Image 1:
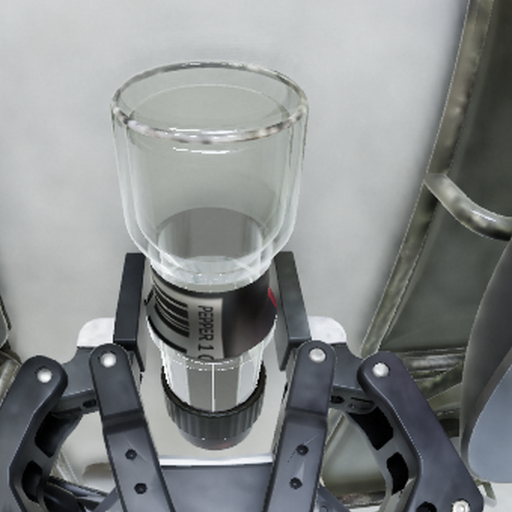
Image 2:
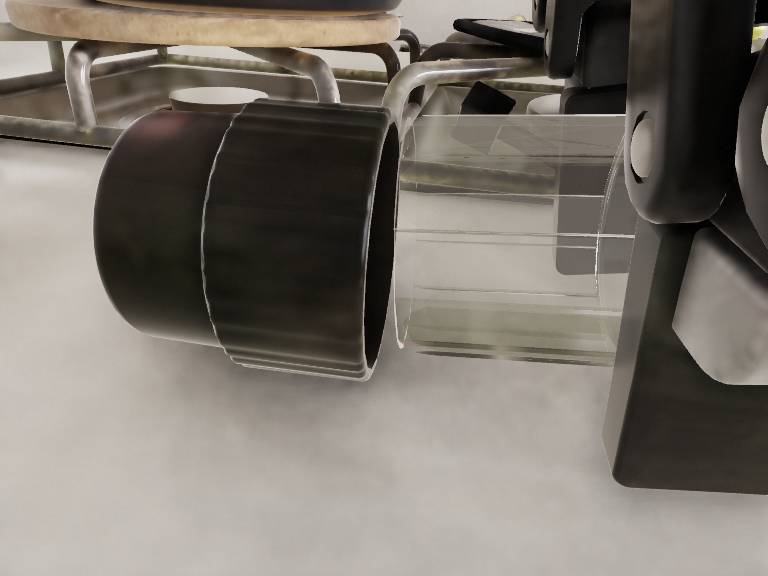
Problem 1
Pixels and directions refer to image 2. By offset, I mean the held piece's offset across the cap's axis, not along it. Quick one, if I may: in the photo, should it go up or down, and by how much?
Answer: Down, 2.3 mm
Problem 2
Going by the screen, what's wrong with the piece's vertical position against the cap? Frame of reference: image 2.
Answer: It's high
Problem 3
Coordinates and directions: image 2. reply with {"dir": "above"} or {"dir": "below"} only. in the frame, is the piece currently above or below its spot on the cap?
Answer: {"dir": "above"}
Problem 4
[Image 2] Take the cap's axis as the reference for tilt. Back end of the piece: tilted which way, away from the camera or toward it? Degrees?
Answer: Toward the camera, 2°
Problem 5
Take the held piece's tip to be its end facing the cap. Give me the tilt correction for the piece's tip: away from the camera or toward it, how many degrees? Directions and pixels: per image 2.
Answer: Toward the camera, 2°
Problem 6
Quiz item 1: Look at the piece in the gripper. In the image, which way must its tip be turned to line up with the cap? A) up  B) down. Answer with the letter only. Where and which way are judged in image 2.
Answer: A
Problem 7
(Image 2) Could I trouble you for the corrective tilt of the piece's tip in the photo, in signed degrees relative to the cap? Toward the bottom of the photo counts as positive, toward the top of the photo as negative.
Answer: -3°
